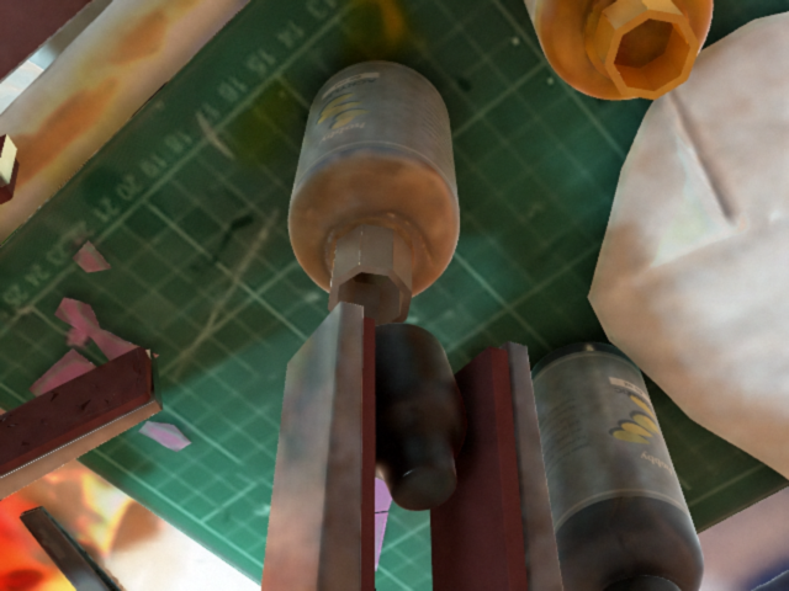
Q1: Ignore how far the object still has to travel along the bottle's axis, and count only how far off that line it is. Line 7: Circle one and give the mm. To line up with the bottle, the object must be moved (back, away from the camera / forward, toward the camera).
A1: Forward, toward the camera, 5 mm
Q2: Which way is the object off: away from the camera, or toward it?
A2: away
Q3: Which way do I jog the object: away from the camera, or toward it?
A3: toward
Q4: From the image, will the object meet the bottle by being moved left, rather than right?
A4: Yes
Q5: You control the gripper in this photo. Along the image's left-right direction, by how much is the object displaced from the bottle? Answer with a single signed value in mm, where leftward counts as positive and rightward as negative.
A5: -4 mm
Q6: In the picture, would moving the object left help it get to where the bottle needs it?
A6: Yes
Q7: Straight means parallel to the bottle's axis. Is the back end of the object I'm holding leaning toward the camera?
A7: No.
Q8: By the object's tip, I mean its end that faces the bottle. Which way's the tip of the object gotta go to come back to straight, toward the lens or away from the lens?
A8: Away
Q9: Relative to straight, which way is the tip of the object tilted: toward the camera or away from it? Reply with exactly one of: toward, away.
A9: toward
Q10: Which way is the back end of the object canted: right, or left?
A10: It's canted right.
